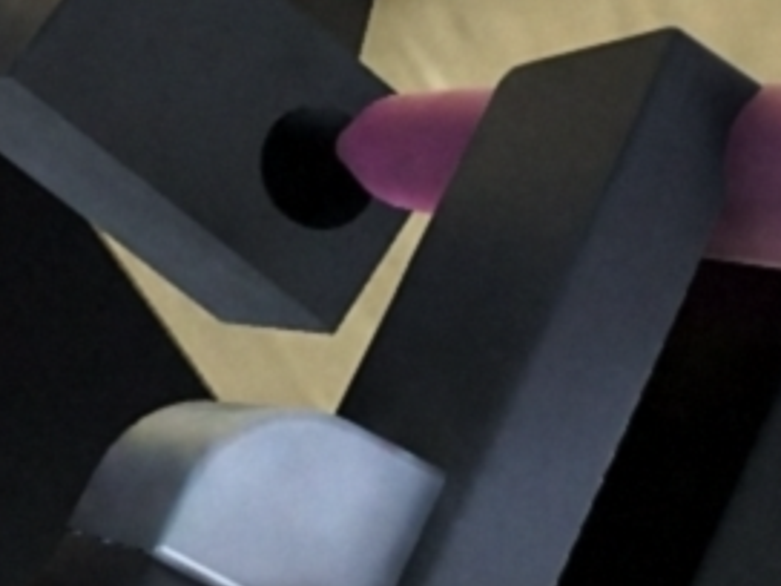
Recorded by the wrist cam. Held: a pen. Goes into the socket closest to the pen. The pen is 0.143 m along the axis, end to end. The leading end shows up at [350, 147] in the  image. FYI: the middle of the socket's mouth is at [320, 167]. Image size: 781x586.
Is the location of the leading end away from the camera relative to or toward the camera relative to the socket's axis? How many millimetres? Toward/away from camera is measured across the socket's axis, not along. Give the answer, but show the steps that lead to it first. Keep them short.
Leading end at [350, 147], socket at [320, 167]
Gap along the axis ≈ 10.2 mm
Pushed straight in, it lands at [302, 150]
Its miss has a component of 16.7 px toward the camera
Scale that way ≈ 9.76 px/mm
Offset = 16.7 / 9.76 = 1.7 mm
Answer: toward, 1.7 mm
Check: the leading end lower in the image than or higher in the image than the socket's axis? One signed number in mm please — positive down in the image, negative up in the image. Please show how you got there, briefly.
Leading end at [350, 147], socket at [320, 167]
Gap along the axis ≈ 10.2 mm
Pushed straight in, it lands at [302, 150]
Its miss has a component of 17.4 px up in the image
Scale that way ≈ 10.77 px/mm
Offset = 17.4 / 10.77 = 1.6 mm
Answer: -1.6
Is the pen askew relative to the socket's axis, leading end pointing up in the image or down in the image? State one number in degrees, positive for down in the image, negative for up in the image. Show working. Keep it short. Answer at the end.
Leading end at [350, 147]
50 mm back along its center line: [603, 164]
If it were straight, that would be at [677, 123]
The difference has a component of 36.4 px down in the image
At about 15.02 px/mm, that's 36.4 / 15.02 = 2.4 mm
Its rear end leans asin(2.4 / 50) = 3° that way, so its leading end points up in the image
Answer: -3
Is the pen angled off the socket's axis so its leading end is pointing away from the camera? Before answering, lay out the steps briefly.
Leading end at [350, 147]
50 mm back along its center line: [603, 164]
If it were straight, that would be at [677, 123]
The difference has a component of 73.1 px toward the camera
At about 12.48 px/mm, that's 73.1 / 12.48 = 5.9 mm
Its rear end leans asin(5.9 / 50) = 7° that way, so its leading end points away from the camera
Answer: yes
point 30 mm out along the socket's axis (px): [479, 158]
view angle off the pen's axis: 20°
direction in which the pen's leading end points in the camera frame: [-0.37, 0.01, 0.93]
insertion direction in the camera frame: [-0.47, 0.07, 0.88]
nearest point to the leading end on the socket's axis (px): [369, 164]
